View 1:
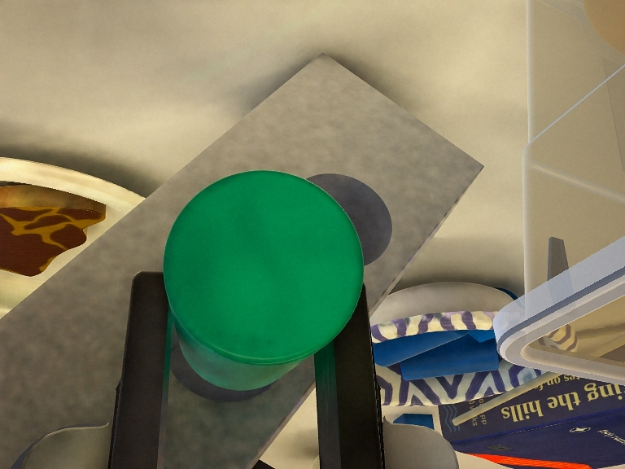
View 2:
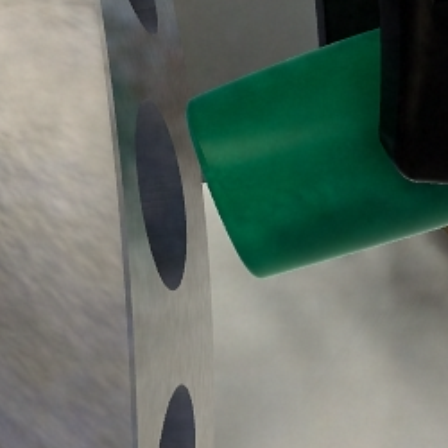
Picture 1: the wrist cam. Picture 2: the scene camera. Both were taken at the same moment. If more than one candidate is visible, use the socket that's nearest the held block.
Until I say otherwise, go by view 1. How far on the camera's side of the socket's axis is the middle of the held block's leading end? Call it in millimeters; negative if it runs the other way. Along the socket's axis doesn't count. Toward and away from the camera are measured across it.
0.3
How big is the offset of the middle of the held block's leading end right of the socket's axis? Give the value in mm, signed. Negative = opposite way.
2.2
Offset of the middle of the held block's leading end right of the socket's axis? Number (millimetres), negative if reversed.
2.2
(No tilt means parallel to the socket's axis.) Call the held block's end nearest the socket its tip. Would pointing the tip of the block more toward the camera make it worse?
No
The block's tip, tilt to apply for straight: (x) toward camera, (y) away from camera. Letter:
x
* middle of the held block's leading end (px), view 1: (242, 325)
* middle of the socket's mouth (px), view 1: (228, 338)
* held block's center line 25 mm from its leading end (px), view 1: (249, 306)
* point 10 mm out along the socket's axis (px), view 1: (233, 321)
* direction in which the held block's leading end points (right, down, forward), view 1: [-0.16, 0.28, 0.95]
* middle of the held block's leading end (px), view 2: (226, 189)
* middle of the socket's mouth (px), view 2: (165, 194)
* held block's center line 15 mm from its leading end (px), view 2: (315, 156)
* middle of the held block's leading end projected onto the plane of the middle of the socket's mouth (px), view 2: (162, 195)
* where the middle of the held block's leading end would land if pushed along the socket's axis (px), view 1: (237, 341)
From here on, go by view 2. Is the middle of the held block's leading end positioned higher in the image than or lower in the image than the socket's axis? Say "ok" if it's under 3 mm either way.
ok
